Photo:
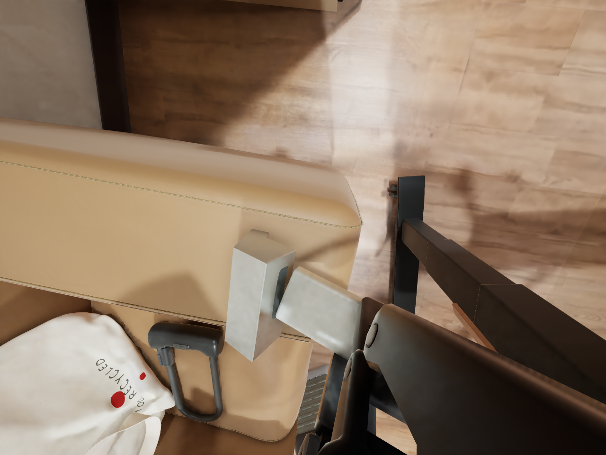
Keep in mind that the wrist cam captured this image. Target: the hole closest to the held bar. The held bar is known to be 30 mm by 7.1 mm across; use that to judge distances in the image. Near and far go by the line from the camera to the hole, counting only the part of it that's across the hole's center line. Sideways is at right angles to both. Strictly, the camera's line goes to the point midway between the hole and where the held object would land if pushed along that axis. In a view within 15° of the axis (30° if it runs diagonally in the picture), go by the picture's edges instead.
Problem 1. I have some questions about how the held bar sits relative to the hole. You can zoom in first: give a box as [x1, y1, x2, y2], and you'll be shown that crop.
[260, 230, 390, 360]
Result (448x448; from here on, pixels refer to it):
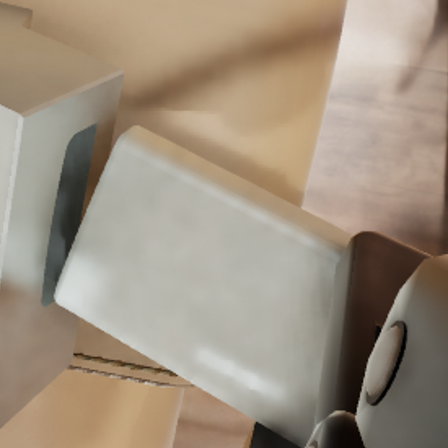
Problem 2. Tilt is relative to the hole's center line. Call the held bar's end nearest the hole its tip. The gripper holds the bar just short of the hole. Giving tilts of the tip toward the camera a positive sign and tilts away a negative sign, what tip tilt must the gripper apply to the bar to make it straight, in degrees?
-15°
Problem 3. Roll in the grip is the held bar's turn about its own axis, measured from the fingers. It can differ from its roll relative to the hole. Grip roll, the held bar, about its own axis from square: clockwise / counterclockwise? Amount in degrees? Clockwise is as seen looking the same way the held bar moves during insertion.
clockwise, 8°
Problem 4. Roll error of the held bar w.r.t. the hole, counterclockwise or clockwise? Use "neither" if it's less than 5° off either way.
clockwise
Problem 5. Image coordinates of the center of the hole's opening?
x=66, y=219
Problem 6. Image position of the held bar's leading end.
x=88, y=213
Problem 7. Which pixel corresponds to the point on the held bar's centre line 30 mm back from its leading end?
x=268, y=312
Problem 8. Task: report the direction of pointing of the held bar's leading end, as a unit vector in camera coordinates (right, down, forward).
[-0.88, -0.41, 0.24]
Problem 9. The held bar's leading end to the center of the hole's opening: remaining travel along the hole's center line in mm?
3.0 mm
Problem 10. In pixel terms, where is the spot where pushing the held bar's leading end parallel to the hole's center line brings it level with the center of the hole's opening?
x=73, y=204
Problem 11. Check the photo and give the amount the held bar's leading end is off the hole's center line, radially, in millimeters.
2.3 mm
